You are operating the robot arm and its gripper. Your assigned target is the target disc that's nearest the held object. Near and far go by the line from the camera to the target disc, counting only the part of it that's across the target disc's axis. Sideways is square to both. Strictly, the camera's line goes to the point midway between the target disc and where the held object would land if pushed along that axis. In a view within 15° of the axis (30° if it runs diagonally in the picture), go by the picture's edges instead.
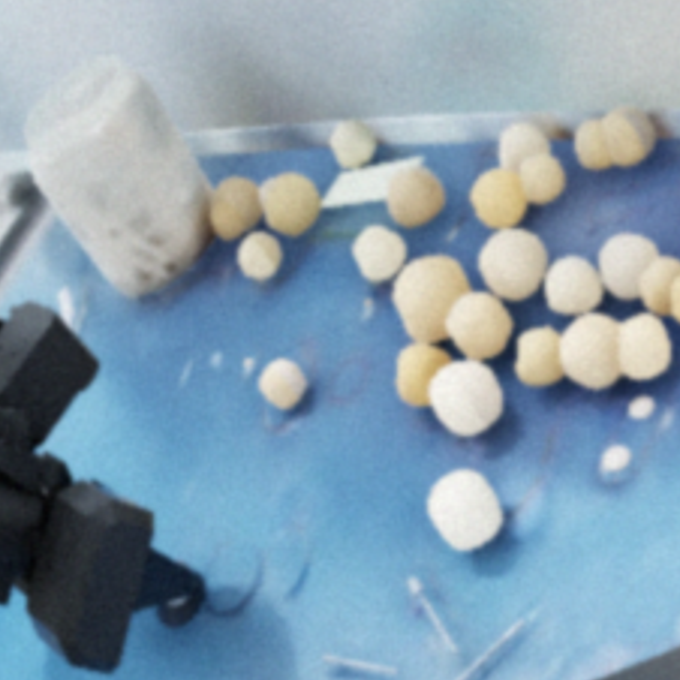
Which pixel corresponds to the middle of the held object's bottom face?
(181, 585)
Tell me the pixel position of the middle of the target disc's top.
(179, 597)
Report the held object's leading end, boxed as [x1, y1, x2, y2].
[167, 566, 195, 605]
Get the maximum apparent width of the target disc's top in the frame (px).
63
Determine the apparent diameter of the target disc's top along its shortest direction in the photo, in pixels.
41
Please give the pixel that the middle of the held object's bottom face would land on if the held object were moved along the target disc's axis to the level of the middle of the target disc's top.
(186, 590)
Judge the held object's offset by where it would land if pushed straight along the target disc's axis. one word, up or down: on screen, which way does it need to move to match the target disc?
down
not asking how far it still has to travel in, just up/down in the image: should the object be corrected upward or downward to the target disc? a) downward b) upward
a
